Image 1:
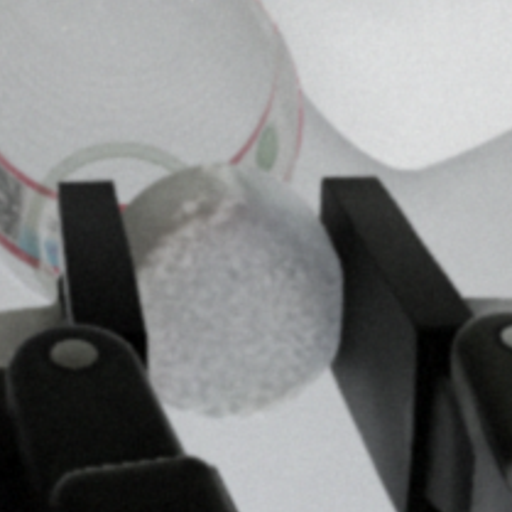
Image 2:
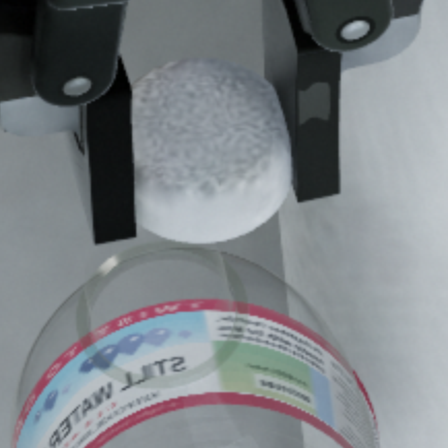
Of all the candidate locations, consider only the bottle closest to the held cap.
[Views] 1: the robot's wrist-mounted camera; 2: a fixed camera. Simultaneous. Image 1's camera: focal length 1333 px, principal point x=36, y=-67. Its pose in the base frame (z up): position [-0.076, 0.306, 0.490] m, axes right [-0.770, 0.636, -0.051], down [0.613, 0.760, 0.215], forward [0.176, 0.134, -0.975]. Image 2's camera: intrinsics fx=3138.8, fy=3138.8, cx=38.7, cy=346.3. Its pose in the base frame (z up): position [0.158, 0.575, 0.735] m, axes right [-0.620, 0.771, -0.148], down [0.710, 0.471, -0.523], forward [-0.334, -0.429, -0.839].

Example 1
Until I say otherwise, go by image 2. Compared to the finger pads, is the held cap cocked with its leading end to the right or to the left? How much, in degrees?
0°
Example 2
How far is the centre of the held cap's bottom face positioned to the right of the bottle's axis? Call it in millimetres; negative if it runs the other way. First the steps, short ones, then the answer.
Leading end at x=201, y=169, bottle at x=154, y=277
Gap along the axis ≈ 14.6 mm
Pushed straight on, it lands at x=210, y=222
Its miss has a component of 66.3 px to the right
Scale that way ≈ 6.35 px/mm
Offset = 66.3 / 6.35 = 10.4 mm
Answer: 10.4
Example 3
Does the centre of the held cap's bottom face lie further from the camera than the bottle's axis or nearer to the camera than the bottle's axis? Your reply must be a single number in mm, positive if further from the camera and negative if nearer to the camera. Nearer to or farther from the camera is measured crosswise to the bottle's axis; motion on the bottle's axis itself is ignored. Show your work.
Image 2: leading end at x=201, y=169, bottle at x=154, y=277
Image 1: leading end at x=214, y=270, bottle at x=123, y=269
Let g be the gap along the axis, d the offset away from image 2's camera, and s the offset to the right in image 2
s ≈ 10.4 mm
In image 2 it looks 14.7 mm out along the axis: 0.55 g + 0.83 d - 0.02 s = 14.7
In image 1 it looks 0.2 mm out along the axis: 0.45 g - 0.89 d + 0.09 s = 0.2
Solving: g = 14.7 mm, d = 8.2 mm
Answer: 8.2
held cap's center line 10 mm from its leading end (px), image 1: x=229, y=310
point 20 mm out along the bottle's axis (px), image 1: x=125, y=346
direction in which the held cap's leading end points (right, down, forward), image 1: [-0.04, -0.21, 0.98]
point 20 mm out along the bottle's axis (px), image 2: x=138, y=206
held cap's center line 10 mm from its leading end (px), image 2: x=200, y=130
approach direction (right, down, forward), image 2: [0.15, 0.52, 0.84]
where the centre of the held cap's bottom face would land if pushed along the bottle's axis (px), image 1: x=206, y=219
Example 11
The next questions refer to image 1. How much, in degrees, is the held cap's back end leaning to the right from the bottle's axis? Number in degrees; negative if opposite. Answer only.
5
